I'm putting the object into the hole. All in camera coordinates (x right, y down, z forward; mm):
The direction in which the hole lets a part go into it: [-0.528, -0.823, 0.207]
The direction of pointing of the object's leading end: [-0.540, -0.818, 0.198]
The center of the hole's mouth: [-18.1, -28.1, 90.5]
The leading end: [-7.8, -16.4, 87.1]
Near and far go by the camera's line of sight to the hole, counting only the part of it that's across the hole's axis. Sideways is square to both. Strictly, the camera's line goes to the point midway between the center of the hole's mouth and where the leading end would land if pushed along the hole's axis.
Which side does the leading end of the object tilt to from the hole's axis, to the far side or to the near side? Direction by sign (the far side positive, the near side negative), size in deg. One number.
-1
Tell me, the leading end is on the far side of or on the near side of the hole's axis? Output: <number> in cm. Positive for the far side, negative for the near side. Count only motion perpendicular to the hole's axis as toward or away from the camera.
-0.01
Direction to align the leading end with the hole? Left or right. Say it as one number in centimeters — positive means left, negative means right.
0.23
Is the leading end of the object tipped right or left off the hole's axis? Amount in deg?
left, 1°
